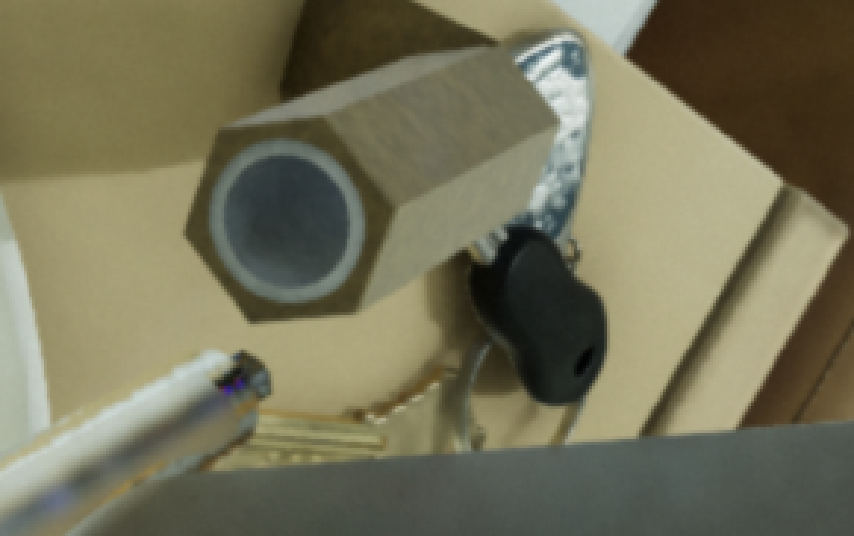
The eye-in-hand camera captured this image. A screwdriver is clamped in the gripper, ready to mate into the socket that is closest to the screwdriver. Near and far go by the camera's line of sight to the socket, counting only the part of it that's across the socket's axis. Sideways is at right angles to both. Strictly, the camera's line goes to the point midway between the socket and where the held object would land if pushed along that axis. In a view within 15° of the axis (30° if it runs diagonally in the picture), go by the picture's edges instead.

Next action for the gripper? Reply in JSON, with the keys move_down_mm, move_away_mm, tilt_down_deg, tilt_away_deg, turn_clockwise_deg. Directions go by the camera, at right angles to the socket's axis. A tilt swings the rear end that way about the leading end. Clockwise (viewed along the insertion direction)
{"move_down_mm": -10.7, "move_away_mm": 3.3, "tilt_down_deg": 0, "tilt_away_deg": -3, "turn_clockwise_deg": 0}
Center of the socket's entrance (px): (286, 221)
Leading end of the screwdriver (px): (263, 369)
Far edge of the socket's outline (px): (232, 251)
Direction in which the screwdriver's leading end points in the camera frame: [0.43, -0.19, 0.88]
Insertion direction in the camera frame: [0.40, -0.16, 0.90]
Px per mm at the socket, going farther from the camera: 9.6
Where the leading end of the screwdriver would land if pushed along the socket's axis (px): (368, 304)
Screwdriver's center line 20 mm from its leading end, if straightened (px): (170, 427)
